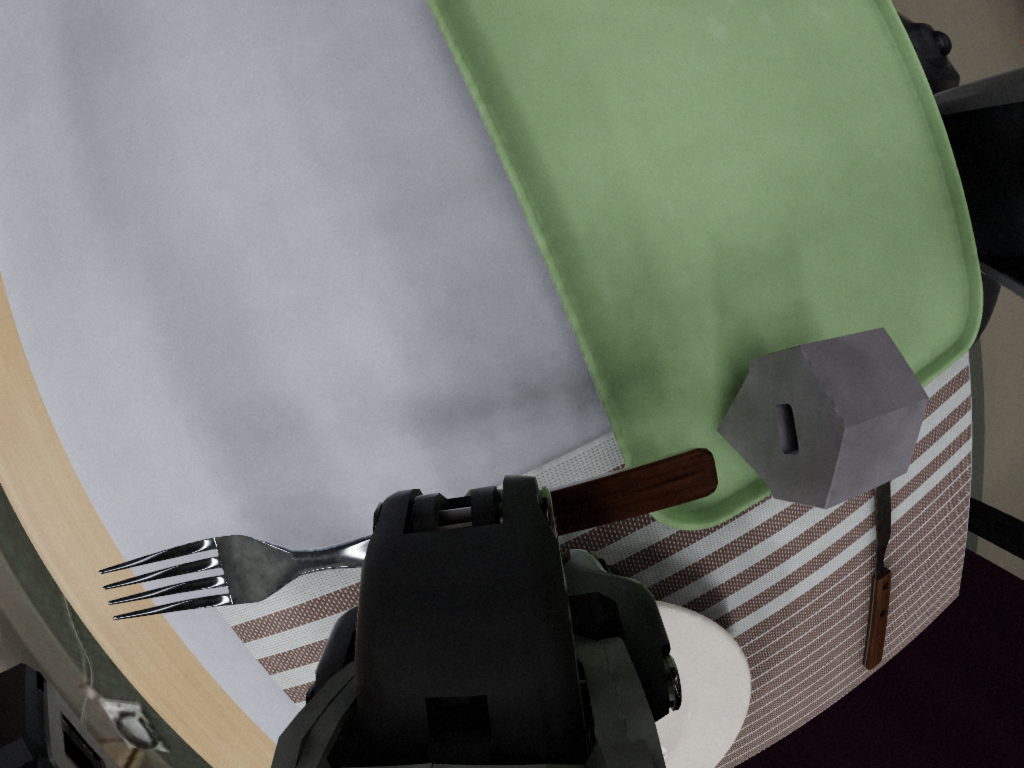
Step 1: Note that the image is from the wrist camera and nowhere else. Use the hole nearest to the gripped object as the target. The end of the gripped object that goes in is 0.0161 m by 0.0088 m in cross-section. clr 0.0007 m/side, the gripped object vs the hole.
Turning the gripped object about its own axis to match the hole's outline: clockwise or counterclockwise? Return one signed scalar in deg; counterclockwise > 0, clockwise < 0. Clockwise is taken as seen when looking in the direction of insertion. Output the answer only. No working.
0
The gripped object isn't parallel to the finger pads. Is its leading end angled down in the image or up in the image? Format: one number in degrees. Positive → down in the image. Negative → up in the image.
0
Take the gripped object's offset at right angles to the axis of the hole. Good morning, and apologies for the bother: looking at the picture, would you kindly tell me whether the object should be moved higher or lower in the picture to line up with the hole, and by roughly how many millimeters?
Higher, by 5 mm
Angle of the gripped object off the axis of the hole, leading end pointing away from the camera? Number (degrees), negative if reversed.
0
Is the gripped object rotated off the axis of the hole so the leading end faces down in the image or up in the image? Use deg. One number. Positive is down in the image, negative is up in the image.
-1
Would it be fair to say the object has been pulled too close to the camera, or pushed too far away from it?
pushed
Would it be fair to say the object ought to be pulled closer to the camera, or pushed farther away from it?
pulled
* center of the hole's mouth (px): (786, 429)
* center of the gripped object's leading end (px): (711, 467)
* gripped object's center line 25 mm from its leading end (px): (642, 488)
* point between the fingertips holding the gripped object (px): (509, 522)
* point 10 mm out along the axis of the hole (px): (764, 436)
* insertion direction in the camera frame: [0.98, -0.19, 0.10]
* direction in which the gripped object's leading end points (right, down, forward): [0.97, -0.21, 0.10]
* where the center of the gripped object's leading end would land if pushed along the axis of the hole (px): (782, 446)
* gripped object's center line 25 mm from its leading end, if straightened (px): (641, 486)
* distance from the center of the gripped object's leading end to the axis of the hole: 8 mm
